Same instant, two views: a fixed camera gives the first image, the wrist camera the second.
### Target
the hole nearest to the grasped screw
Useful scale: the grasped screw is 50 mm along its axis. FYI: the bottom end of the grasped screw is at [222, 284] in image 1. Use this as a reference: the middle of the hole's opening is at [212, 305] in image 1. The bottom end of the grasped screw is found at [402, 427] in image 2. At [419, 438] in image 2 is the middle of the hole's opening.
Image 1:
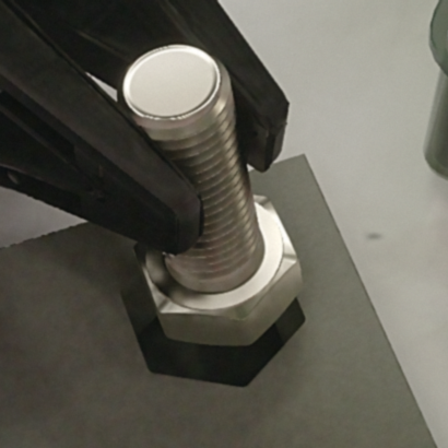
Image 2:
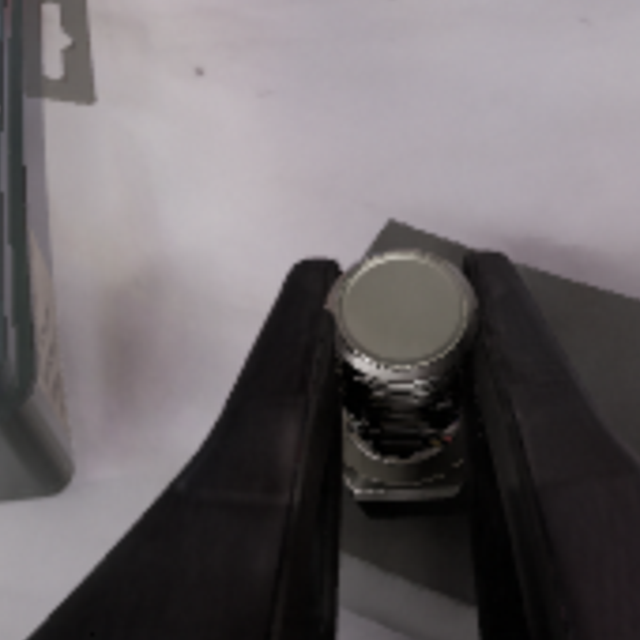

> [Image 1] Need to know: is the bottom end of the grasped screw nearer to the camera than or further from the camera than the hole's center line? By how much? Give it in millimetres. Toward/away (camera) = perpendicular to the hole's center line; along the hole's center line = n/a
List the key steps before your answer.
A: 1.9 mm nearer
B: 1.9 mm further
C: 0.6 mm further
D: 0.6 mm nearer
Image 1: leading end at [222, 284], hole at [212, 305]
Image 2: leading end at [402, 427], hole at [419, 438]
Let g be the gap along the axis, d the offset away from image 1's camera, and s the offset to the right in image 1
s ≈ 1.6 mm
In image 1 it looks 3.5 mm out along the axis: 0.42 g + 0.91 d - 0.01 s = 3.5
In image 2 it looks 1.7 mm out along the axis: 0.42 g - 0.6 d + 0.68 s = 1.7
Solving: g = 4.2 mm, d = 1.9 mm
Answer: B

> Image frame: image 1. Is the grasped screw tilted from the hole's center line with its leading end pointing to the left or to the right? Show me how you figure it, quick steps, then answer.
Leading end at [222, 284]
50 mm back along its center line: [171, 82]
If it were straight, that would be at [229, 117]
The difference has a component of 59.4 px to the left
At about 7.59 px/mm, that's 59.4 / 7.59 = 7.8 mm
Its top leans asin(7.8 / 50) = 9° that way, so its leading end points to the right
Answer: right

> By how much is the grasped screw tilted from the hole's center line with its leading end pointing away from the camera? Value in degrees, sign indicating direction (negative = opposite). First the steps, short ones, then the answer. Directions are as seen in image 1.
If it were straight, the grasped screw would be seen about 26° from end-on
It's seen about 33° from end-on
Its top leans 33 - 26 = 7° further from the camera, so its leading end points nearer to the camera
Answer: -7
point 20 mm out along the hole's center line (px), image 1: [213, 249]
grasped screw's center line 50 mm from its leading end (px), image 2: [402, 308]
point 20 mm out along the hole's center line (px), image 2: [418, 379]
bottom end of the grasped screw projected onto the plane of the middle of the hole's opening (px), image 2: [402, 438]
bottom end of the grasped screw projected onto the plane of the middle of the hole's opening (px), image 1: [222, 295]

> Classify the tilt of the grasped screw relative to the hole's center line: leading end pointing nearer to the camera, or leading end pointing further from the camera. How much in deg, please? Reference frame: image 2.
further, 11 degrees

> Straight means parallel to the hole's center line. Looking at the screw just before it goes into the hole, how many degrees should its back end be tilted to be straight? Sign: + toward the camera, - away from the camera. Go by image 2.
-11°
